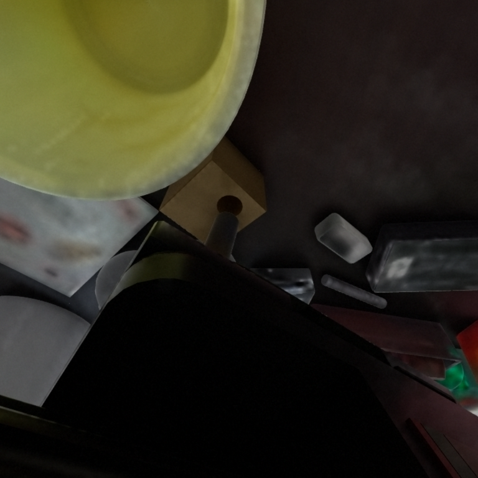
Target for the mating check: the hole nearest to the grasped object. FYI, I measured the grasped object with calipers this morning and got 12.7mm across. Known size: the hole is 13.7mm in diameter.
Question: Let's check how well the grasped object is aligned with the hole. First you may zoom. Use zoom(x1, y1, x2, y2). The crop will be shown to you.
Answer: zoom(160, 160, 270, 270)
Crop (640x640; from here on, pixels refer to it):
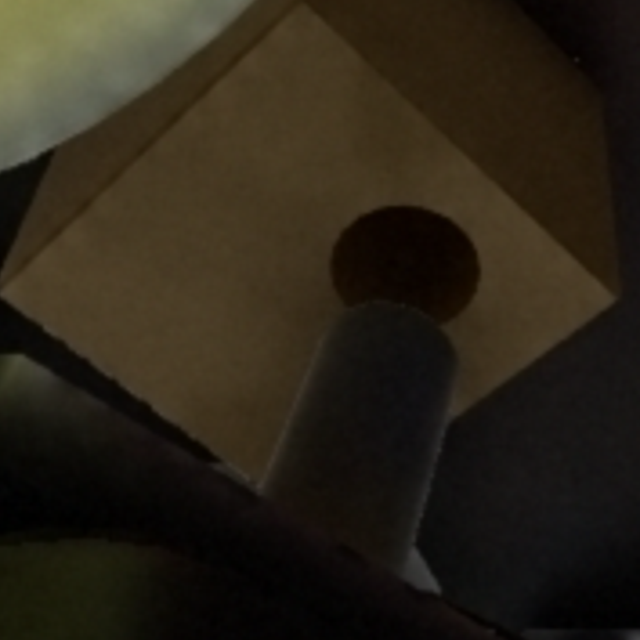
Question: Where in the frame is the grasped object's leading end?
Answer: [390, 359]
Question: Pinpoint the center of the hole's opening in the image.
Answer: [405, 270]
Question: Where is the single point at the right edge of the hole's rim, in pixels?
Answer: [480, 278]
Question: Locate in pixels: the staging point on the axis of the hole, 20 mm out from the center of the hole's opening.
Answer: [392, 406]
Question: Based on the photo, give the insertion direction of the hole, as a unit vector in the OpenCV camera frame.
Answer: [0.02, -0.65, 0.76]
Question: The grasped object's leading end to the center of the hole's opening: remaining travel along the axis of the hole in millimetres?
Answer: 8 mm
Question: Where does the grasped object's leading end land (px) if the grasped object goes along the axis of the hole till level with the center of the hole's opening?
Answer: [395, 310]
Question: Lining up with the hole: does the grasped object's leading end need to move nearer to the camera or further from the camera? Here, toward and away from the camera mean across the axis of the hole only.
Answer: nearer
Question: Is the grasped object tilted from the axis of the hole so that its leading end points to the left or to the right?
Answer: right
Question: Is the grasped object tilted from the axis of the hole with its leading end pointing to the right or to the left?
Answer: right
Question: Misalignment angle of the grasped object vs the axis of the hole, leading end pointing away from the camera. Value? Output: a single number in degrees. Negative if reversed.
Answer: +1
